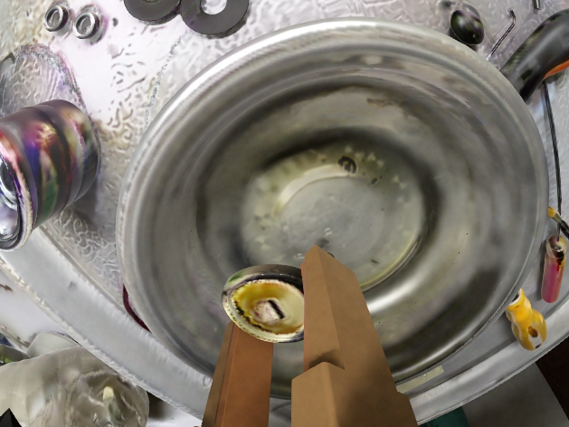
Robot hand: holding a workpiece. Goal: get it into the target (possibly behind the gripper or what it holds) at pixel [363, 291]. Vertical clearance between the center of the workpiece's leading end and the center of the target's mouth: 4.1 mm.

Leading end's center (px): (274, 301)
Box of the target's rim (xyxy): [141, 53, 534, 392]
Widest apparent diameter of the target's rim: 402 px
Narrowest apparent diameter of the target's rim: 328 px
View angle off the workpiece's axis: 44°
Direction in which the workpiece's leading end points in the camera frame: [0.01, -0.47, 0.88]
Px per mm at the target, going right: 3.4
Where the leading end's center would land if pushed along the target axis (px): (274, 291)
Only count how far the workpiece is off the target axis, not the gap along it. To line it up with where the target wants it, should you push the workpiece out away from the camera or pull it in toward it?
Push out
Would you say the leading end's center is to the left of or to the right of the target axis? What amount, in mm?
Left, 25.0 mm
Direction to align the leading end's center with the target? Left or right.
Right
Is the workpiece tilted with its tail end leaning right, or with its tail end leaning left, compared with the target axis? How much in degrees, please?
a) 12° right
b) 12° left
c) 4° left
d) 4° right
c
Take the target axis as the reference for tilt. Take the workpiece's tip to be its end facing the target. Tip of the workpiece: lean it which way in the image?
Left
